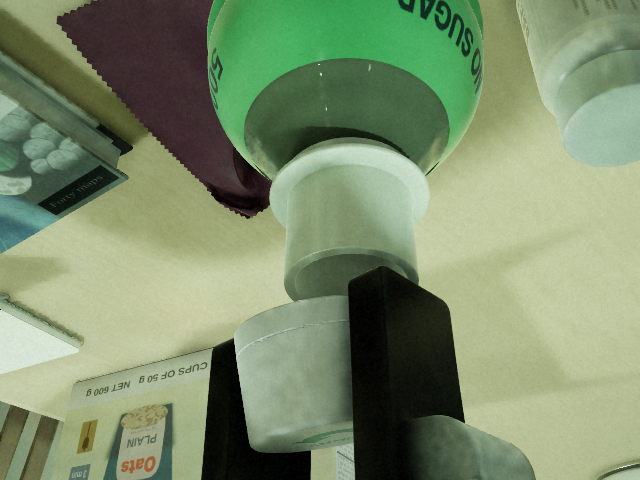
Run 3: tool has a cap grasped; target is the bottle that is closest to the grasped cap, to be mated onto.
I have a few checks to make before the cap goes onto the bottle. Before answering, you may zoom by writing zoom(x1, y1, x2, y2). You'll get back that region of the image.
zoom(190, 130, 540, 480)
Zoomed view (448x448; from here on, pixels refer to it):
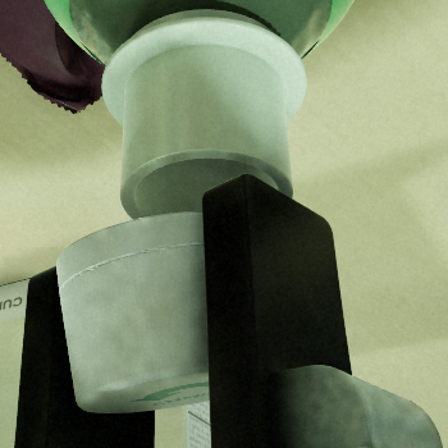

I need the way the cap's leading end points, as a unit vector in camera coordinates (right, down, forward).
[-0.16, -0.90, 0.42]

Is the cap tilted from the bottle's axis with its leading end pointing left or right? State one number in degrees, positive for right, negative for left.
-10

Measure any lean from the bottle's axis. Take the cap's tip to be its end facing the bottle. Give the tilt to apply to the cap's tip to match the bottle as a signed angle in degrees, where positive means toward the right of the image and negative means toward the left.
+10°

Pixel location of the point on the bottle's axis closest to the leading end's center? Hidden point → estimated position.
(207, 230)

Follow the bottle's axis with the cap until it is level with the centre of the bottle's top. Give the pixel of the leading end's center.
(160, 219)

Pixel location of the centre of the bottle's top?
(206, 200)

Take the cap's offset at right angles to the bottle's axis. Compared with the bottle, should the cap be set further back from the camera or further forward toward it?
Further forward

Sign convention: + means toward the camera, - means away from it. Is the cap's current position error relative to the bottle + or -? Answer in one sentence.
The error is -.

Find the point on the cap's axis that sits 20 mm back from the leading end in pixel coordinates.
(183, 386)

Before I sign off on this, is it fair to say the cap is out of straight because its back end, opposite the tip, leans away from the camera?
Yes

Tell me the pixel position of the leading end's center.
(160, 249)

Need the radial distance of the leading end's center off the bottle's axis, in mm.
9 mm
